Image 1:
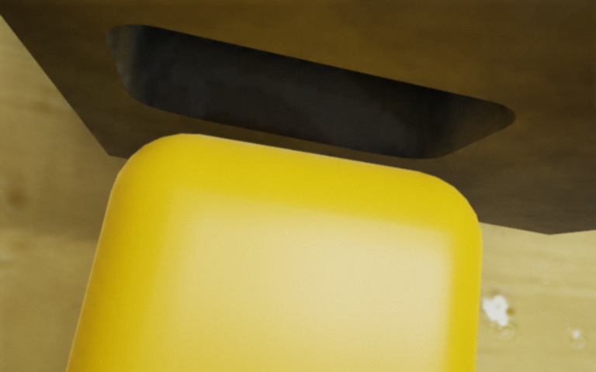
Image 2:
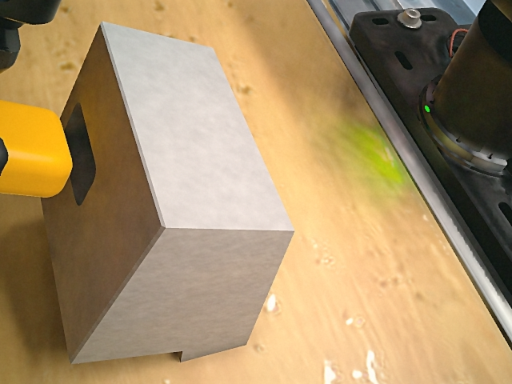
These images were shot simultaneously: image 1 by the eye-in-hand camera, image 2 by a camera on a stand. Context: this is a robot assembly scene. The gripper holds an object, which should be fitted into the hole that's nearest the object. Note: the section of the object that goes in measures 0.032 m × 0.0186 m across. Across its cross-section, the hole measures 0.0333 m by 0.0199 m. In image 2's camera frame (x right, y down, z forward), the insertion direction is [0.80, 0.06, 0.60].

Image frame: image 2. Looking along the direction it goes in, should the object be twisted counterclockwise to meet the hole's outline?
No.
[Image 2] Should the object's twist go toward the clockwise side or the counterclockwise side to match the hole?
clockwise
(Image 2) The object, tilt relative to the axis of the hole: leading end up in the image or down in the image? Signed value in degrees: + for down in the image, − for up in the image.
3
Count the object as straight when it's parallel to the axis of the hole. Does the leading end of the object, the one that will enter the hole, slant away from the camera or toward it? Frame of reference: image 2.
away
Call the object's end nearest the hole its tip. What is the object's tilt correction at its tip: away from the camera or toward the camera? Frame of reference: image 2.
The tip needs 2° toward the camera.
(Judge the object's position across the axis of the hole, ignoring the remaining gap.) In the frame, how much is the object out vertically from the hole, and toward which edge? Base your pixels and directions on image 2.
0.8 mm, toward the bottom edge
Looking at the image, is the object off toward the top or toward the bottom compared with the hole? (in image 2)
It's off toward the bottom of the image.
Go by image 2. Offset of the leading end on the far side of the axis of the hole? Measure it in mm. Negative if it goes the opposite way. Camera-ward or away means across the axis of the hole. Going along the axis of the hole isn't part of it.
-0.3
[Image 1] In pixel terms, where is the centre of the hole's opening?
(305, 108)
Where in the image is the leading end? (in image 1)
(305, 166)
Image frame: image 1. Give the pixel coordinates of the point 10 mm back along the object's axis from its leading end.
(287, 276)
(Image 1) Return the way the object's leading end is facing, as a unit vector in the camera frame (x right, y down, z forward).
[0.15, -0.96, 0.25]
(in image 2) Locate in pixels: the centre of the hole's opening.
(78, 153)
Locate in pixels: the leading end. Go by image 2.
(62, 154)
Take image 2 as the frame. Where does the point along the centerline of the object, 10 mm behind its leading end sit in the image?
(31, 150)
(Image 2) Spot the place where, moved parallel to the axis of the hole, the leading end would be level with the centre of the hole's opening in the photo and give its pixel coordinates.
(78, 156)
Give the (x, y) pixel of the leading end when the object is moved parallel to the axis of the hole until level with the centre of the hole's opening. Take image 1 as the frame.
(313, 111)
